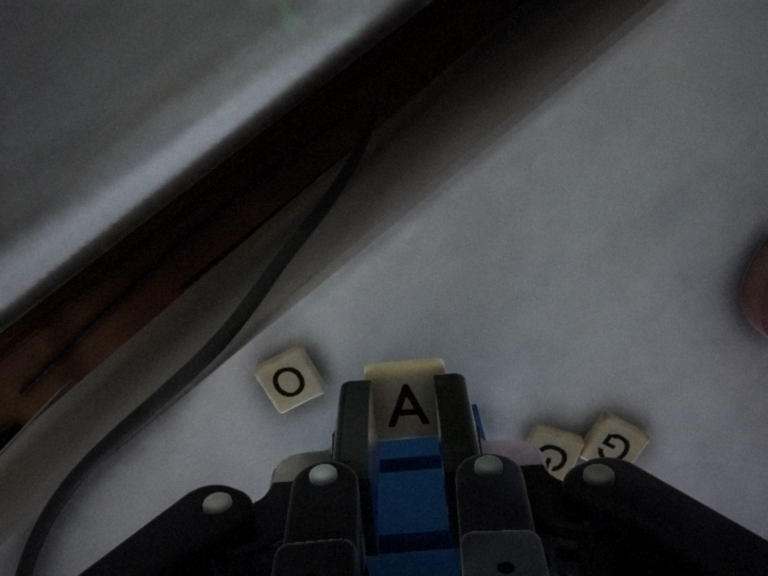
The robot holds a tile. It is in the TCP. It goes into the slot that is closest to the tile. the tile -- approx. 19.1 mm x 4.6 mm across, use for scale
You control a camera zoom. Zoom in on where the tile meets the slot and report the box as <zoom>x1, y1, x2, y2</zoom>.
<zoom>220, 206, 590, 576</zoom>
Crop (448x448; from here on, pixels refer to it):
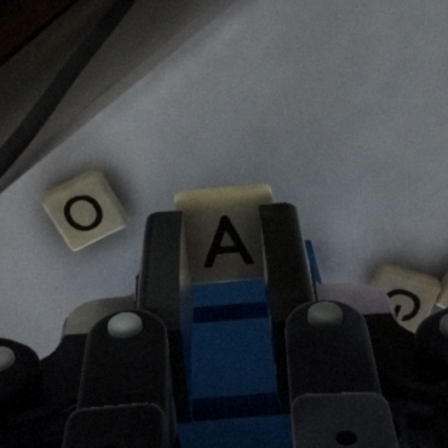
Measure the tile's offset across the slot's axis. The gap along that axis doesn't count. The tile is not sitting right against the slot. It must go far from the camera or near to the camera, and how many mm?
Far from the camera, by 3.9 mm.
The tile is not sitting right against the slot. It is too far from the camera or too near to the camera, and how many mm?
Too near to the camera, by 3.9 mm.
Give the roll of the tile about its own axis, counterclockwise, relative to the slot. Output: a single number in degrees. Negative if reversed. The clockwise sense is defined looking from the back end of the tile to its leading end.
1
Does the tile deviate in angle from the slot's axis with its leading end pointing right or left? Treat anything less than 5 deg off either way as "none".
none
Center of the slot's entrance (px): (241, 406)
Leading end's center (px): (230, 278)
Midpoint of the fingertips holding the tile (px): (227, 249)
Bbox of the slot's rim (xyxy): [190, 391, 294, 421]
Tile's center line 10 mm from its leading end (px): (226, 233)
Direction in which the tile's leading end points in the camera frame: [0.09, 0.95, 0.31]
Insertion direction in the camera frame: [0.10, 0.95, 0.31]
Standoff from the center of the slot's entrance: 33.6 mm
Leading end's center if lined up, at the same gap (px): (228, 268)
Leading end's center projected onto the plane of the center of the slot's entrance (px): (243, 417)
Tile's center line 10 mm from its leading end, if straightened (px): (226, 233)
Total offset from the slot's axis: 3.9 mm
